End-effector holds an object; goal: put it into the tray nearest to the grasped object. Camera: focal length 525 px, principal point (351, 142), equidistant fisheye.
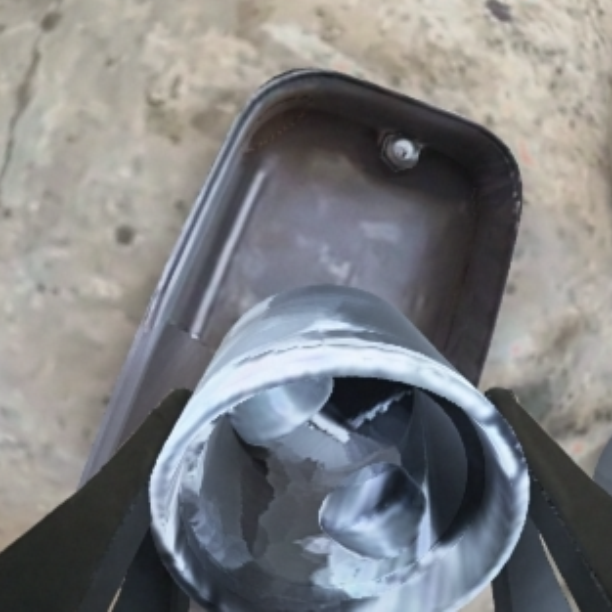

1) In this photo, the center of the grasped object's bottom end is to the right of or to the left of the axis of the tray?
right
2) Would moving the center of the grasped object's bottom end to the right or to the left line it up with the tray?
left
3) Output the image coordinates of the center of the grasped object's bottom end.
(319, 391)
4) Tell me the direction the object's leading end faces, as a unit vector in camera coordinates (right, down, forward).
[-0.02, 0.08, 1.00]
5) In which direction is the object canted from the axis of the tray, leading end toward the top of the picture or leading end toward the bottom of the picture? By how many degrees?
up, 11°
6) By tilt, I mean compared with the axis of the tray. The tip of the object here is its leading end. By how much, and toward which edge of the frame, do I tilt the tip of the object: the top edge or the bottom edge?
11° toward the bottom edge
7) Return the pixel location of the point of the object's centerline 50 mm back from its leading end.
(307, 501)
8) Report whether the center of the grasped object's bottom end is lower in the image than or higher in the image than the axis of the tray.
lower
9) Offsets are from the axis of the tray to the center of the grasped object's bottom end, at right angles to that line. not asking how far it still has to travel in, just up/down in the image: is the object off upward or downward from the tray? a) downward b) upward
a
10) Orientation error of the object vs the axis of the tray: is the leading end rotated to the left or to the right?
right
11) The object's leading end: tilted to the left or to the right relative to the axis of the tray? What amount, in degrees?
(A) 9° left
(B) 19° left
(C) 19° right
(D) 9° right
D
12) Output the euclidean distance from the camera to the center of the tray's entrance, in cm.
14.2 cm
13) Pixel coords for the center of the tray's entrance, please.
(304, 374)
